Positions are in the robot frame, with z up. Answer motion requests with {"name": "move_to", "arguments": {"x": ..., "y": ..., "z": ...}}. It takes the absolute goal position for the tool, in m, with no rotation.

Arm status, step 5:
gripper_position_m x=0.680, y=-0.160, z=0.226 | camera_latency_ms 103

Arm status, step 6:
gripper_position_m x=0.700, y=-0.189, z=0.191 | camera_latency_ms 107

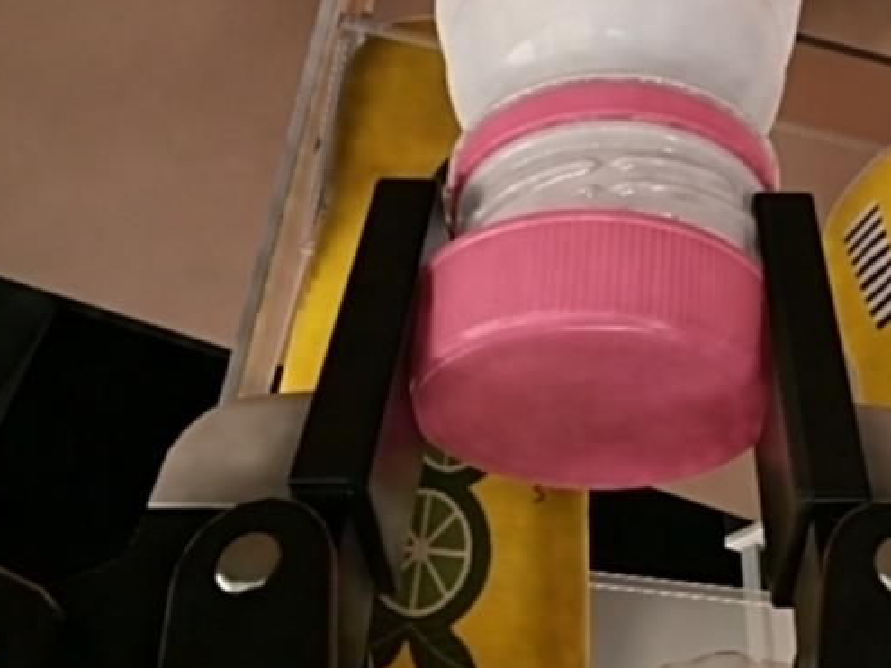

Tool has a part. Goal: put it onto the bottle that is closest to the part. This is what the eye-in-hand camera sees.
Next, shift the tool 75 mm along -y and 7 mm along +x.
{"name": "move_to", "arguments": {"x": 0.707, "y": -0.264, "z": 0.191}}
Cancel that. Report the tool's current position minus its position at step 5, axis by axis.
x=0.020, y=-0.029, z=-0.035
